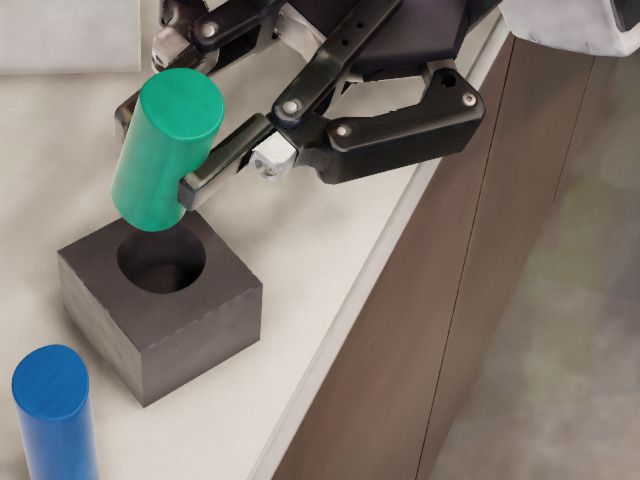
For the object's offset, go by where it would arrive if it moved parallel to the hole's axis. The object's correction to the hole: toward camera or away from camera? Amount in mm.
Toward camera, 1 mm.

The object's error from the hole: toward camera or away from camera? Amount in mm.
Away from camera, 1 mm.

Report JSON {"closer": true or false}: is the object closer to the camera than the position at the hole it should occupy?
{"closer": false}

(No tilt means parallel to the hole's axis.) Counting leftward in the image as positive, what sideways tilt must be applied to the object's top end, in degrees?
11°

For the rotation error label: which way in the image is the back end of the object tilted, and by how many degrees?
Right, 11°

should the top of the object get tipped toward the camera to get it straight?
no

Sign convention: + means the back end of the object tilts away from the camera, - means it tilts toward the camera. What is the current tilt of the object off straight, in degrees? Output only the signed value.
-11

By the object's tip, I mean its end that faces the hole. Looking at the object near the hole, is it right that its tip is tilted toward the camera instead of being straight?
No

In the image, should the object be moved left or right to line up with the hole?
Right
